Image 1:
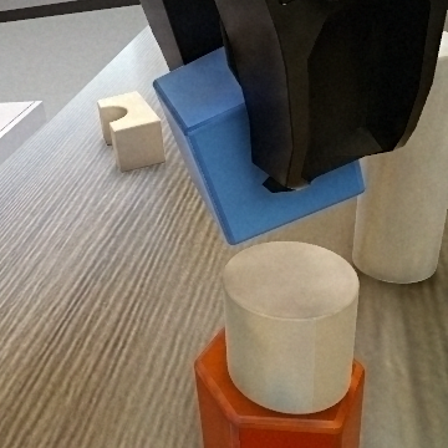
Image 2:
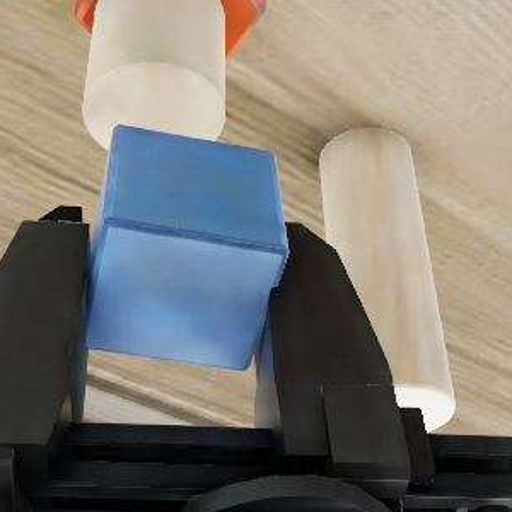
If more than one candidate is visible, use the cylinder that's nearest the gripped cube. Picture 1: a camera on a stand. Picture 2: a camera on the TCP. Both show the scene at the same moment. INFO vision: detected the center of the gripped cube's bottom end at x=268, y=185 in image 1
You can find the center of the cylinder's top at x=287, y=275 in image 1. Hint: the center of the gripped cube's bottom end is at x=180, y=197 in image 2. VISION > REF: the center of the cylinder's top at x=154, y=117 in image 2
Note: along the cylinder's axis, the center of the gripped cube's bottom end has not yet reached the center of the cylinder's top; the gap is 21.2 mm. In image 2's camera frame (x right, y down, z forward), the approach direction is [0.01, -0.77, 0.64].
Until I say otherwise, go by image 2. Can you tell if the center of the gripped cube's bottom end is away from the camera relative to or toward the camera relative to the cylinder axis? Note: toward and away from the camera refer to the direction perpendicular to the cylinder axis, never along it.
Toward
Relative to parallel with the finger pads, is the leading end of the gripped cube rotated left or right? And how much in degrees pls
0 deg
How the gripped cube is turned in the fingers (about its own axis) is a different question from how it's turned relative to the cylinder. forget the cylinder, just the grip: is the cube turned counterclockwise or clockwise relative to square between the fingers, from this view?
clockwise
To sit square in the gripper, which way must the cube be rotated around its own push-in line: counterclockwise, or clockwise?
It must be rotated counterclockwise, by 9 degrees.
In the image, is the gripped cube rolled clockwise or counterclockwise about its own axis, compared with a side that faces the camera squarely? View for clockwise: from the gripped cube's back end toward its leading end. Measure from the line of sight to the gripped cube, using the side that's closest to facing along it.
Clockwise
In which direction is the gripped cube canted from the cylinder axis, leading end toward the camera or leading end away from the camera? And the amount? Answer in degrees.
Away, 15 deg
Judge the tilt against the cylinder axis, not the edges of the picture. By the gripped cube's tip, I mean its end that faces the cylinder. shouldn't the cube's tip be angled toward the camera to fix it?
yes
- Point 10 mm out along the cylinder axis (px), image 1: x=287, y=239
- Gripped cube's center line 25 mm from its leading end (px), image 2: x=180, y=287
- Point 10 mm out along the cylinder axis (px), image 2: x=152, y=154
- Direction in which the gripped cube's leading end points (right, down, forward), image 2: [0.00, -0.58, 0.81]
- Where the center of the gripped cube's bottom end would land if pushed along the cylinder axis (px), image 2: x=182, y=115
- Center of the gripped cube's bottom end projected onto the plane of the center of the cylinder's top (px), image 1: x=271, y=263
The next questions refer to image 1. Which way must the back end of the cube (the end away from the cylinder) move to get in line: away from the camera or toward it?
Away from the camera
